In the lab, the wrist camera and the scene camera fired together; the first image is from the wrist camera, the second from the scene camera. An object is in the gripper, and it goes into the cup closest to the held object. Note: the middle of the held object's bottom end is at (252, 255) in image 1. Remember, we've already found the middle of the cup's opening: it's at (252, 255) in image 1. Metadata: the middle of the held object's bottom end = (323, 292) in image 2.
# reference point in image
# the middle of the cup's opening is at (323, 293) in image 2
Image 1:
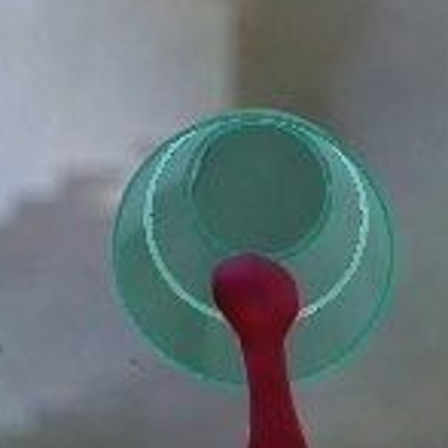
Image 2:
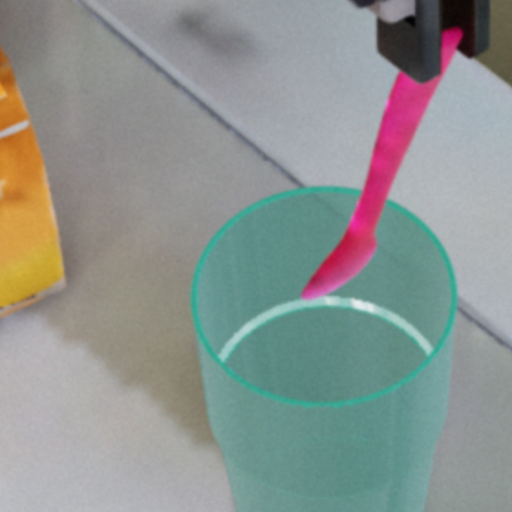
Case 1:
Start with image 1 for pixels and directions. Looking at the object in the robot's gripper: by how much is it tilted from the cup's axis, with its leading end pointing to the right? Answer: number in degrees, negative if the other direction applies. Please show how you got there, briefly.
Leading end at (252, 255)
50 mm back along its center line: (263, 340)
If it were straight, that would be at (247, 296)
The difference has a component of 18.1 px to the right
At about 3.91 px/mm, that's 18.1 / 3.91 = 4.6 mm
Its rear end leans asin(4.6 / 50) = 5° that way, so its leading end points to the left
So: -5
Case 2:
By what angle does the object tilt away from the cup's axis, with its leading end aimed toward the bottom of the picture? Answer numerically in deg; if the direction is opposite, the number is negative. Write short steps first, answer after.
Leading end at (252, 255)
50 mm back along its center line: (263, 340)
If it were straight, that would be at (247, 296)
The difference has a component of 44.5 px toward the bottom of the picture
At about 3.74 px/mm, that's 44.5 / 3.74 = 11.9 mm
Its rear end leans asin(11.9 / 50) = 14° that way, so its leading end points toward the top of the picture
So: -14
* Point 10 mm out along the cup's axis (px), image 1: (251, 262)
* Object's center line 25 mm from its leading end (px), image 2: (339, 257)
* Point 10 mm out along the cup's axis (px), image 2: (323, 276)
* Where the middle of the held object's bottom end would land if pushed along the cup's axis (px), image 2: (323, 293)
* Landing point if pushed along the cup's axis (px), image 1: (252, 254)
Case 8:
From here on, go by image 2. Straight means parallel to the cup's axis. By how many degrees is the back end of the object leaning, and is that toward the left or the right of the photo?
13°, toward the right.
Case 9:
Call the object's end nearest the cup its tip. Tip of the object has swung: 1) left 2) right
1
